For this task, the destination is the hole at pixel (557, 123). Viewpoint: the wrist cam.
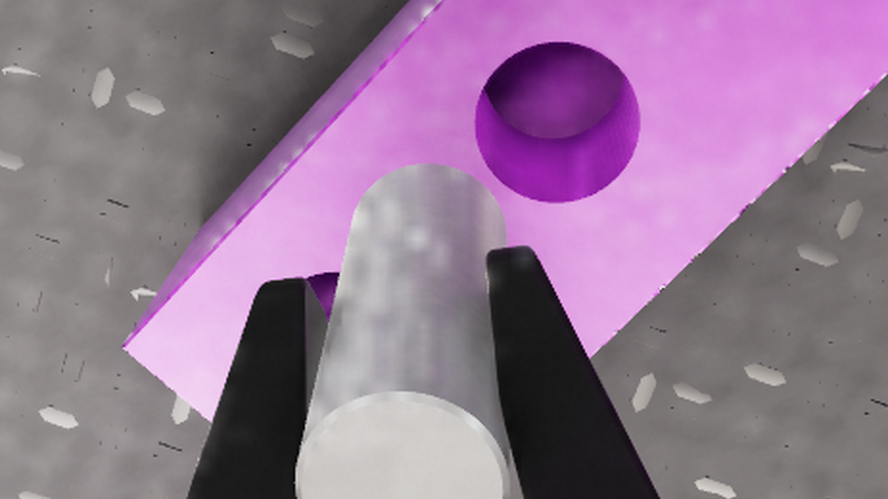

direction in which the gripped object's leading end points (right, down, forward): [0.05, -0.40, 0.92]
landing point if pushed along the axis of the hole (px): (434, 206)
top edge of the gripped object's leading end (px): (429, 161)
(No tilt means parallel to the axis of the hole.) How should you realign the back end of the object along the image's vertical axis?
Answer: Tilt it up
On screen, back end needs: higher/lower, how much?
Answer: Higher, 6°
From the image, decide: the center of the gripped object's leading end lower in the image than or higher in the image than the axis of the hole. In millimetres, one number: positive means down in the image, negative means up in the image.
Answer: 9
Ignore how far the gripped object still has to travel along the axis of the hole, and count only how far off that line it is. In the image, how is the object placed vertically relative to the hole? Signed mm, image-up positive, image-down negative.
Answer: -9 mm
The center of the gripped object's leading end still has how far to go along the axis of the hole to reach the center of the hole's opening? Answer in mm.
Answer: Hard to tell from nearly end-on: probably 7 to 26 mm. A side view would help.
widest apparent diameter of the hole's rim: 166 px
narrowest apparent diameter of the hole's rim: 160 px
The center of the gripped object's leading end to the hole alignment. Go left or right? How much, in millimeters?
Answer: right, 13 mm
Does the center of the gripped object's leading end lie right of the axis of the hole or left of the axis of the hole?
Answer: left
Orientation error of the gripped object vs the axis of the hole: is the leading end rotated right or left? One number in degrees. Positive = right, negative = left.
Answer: -1
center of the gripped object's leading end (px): (429, 235)
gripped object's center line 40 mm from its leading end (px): (408, 429)
